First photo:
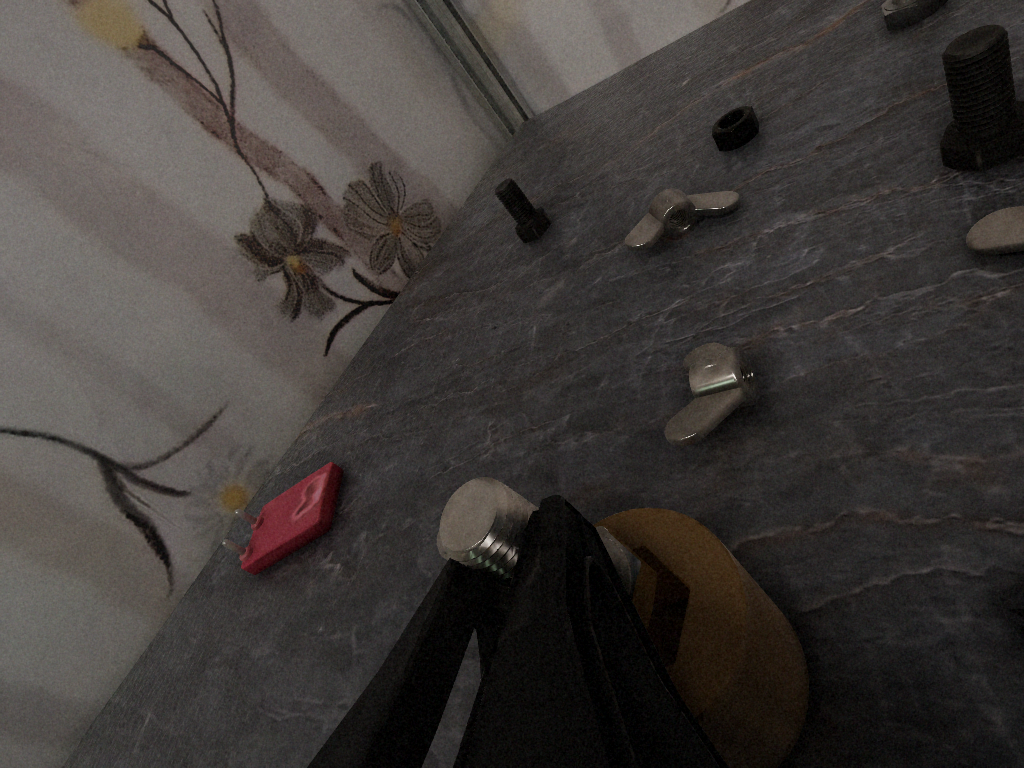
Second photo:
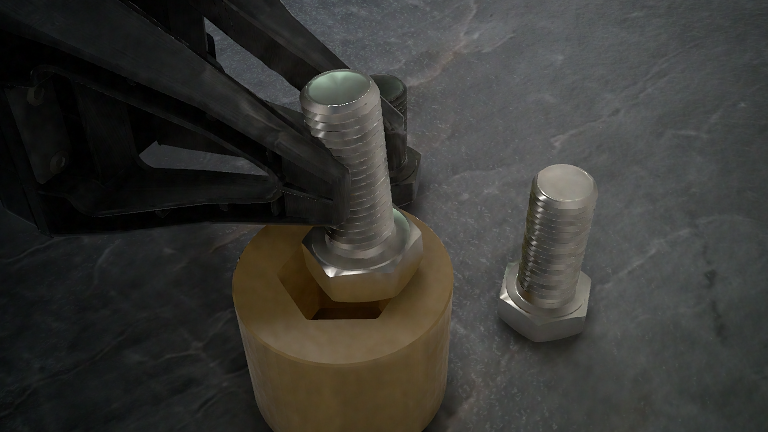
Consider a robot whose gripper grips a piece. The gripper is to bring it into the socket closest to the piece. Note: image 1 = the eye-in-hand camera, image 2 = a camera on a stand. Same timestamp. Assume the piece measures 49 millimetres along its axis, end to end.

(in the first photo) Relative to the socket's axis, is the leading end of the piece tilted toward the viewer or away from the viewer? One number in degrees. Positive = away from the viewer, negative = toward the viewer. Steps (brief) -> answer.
Leading end at (606, 597)
30 mm back along its center line: (530, 551)
If it were straight, that would be at (531, 537)
The difference has a component of 7.2 px toward the viewer
At about 3.58 px/mm, that's 7.2 / 3.58 = 2.0 mm
Its rear end leans asin(2.0 / 30) = 4° that way, so its leading end points away from the viewer
Answer: 4

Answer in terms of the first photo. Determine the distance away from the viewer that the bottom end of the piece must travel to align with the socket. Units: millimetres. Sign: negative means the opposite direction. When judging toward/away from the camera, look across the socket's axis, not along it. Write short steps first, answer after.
The first photo: leading end at (606, 597), socket at (626, 611)
The second photo: leading end at (365, 265), socket at (342, 273)
Let g be the gap along the axis, d the offset away from the first photo's camera, and s the offset downward in the first photo
s ≈ 0.5 mm
In the first photo it looks 5.2 mm out along the axis: 0.57 g + 0.82 d = 5.2
In the second photo it looks 5.4 mm across the axis (right is positive): 1.0 d - 0.05 s = 5.4
Solving: g = 1.3 mm, d = 5.4 mm
Answer: -5.4

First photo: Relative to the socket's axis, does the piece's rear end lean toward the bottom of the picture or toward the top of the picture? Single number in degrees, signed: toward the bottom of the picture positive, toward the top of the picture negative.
4

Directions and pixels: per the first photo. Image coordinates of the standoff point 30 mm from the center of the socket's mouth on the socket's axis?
(552, 551)

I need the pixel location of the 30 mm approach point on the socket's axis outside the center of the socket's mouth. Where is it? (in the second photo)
(335, 178)

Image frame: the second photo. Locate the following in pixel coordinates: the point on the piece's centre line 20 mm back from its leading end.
(355, 200)

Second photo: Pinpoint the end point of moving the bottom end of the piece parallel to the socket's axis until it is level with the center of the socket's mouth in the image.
(365, 269)

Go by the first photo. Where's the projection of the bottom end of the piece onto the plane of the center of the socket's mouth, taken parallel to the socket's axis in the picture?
(609, 599)
